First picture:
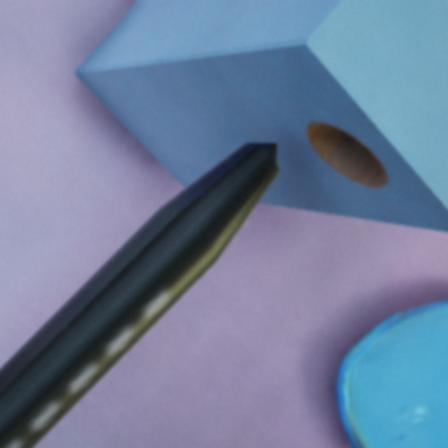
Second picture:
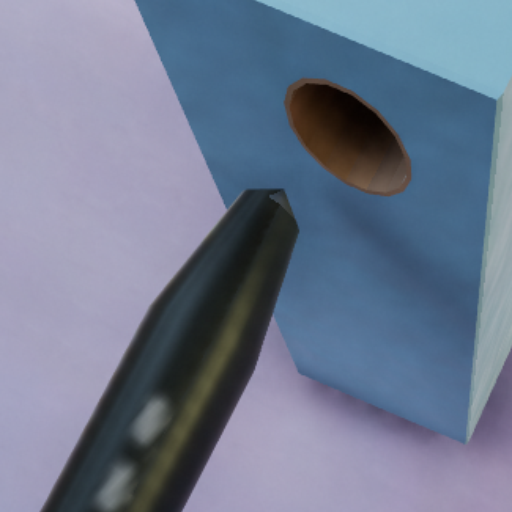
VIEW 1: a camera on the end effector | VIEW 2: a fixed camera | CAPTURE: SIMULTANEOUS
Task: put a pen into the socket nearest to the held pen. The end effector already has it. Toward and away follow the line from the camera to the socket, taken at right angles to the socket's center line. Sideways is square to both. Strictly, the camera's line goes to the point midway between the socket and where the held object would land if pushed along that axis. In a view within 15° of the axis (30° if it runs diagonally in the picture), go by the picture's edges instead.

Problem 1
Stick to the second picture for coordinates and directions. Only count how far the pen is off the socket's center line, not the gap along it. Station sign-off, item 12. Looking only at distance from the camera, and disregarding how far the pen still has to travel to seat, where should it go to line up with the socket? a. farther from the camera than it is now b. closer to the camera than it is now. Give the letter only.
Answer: b
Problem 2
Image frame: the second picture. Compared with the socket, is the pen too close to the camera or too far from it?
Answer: Too far
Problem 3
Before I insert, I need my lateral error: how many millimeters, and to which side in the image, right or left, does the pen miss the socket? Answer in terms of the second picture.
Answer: 3.1 mm, left
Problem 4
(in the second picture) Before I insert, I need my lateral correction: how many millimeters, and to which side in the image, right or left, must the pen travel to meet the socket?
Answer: 3.1 mm, right
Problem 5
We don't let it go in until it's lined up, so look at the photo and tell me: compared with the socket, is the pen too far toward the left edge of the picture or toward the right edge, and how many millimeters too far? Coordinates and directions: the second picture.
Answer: Toward the left edge, 3.1 mm
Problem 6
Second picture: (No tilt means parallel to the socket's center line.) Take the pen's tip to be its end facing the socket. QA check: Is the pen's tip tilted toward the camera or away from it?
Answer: The tip is tilted 3.9° toward the camera.
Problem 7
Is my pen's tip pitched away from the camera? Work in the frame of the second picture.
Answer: No.
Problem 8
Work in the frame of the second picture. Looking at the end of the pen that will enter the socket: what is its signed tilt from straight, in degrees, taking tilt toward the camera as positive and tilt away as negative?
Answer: 3.9°
